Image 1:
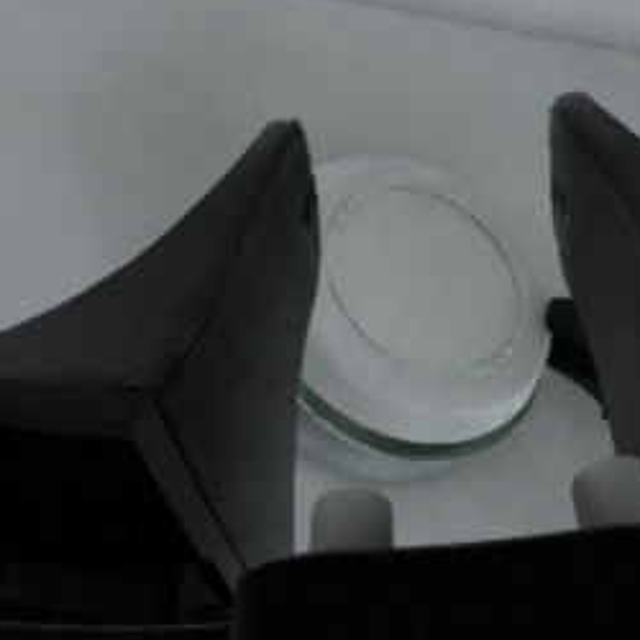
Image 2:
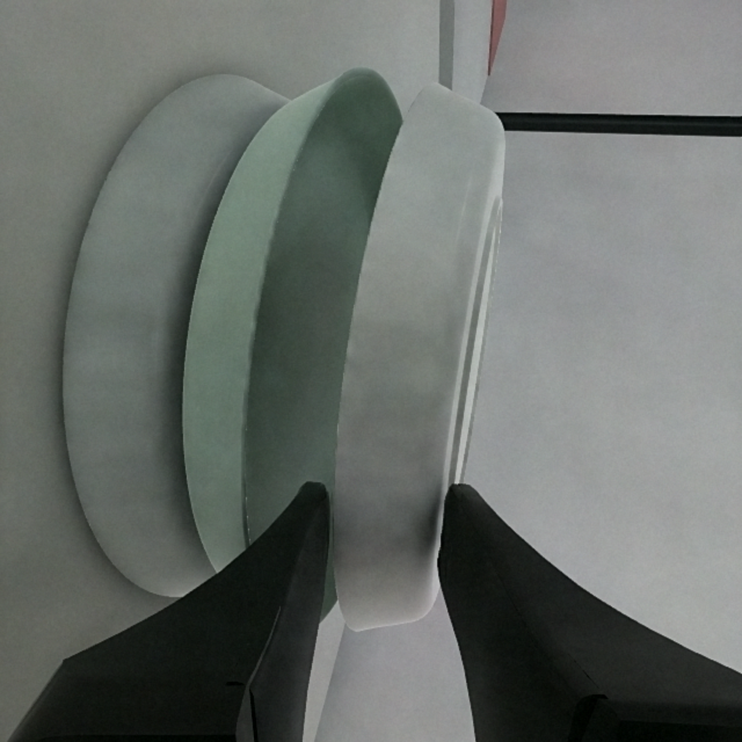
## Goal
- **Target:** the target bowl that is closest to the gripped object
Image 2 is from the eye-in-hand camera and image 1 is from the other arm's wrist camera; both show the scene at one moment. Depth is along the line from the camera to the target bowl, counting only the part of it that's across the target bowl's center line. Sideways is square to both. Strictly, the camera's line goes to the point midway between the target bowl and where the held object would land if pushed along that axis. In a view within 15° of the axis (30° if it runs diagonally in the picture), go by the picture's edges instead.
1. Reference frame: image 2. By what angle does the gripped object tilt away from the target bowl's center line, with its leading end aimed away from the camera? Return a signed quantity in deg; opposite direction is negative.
1
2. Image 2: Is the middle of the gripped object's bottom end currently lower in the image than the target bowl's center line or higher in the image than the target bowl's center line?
higher
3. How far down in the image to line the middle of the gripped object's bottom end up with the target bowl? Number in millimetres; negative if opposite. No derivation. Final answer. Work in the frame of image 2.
1.1
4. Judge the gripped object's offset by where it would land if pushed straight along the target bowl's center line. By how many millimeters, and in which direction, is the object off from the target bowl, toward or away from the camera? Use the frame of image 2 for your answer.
9.4 mm away from the camera
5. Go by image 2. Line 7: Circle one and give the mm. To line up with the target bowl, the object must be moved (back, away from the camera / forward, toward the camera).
Forward, toward the camera, 9.4 mm
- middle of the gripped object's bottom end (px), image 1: (410, 292)
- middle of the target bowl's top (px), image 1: (410, 314)
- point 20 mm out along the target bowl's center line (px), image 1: (426, 299)
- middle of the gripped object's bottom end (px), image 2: (415, 364)
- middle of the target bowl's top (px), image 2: (367, 360)
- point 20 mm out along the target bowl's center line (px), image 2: (420, 367)
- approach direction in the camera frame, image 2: [-0.96, -0.13, 0.23]
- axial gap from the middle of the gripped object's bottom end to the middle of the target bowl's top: 16.7 mm
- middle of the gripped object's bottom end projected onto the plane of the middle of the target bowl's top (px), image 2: (373, 358)
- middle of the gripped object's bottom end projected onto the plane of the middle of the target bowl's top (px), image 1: (397, 305)
